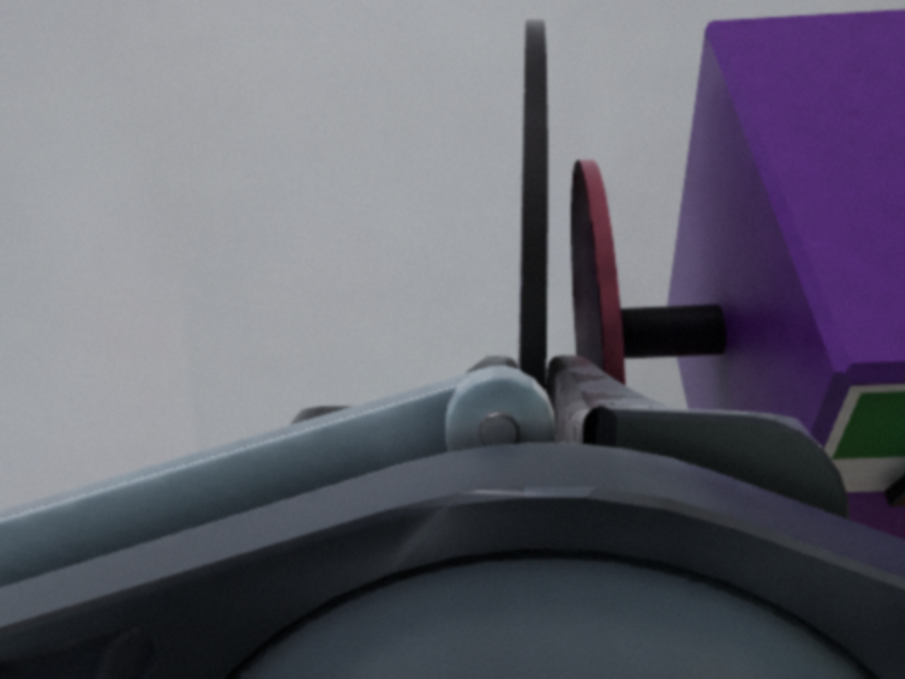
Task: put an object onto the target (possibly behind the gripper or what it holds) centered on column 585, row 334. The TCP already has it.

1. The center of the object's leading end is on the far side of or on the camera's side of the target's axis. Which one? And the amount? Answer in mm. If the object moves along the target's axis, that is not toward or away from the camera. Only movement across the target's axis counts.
Can't tell exactly from this view: probably between 12 mm to the camera's side and 12 mm to the far side. I'd look again from closer, or from another side.
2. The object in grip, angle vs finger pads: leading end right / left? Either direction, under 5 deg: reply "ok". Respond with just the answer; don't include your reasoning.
right
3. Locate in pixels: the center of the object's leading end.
(535,336)
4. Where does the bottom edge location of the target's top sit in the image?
(597,521)
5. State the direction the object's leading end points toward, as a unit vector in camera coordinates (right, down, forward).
[1.00, 0.02, -0.05]
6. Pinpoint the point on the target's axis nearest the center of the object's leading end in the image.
(535,337)
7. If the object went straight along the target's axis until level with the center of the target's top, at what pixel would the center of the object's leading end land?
(585,334)
